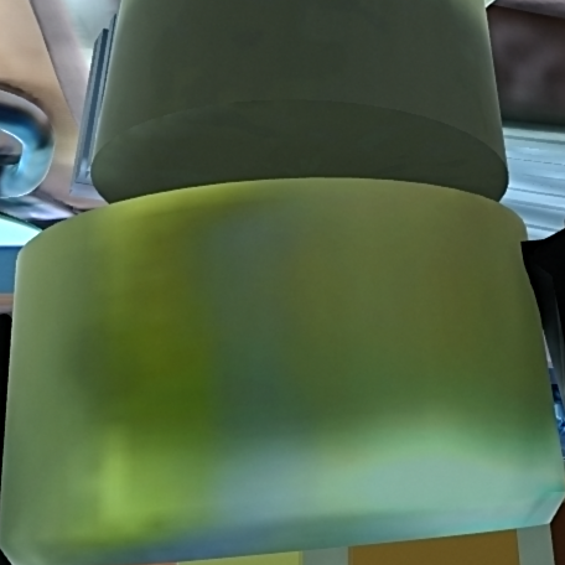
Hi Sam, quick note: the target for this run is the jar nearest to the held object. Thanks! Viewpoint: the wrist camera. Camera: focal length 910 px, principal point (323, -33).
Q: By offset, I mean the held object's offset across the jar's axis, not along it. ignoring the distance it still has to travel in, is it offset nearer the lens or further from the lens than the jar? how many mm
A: further from the lens, 5.0 mm

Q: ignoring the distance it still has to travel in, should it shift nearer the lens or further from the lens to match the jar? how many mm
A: nearer the lens, 5.0 mm

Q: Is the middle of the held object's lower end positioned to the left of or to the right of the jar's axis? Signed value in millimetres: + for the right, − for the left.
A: -1.8

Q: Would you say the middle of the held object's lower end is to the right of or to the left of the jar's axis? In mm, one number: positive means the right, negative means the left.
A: -1.8

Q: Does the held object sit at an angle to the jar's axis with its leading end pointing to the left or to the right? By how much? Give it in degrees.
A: 5° left

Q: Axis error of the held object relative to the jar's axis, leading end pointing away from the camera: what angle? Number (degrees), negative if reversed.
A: -3

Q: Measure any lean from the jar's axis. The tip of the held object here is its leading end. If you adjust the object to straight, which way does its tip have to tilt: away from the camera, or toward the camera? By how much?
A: Away from the camera, 3 degrees
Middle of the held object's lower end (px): (279, 262)
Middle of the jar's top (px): (300, 190)
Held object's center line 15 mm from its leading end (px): (288, 438)
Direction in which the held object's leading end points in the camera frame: [-0.08, -0.85, 0.52]
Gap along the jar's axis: 5.2 mm
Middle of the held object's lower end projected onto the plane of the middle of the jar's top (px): (280, 208)
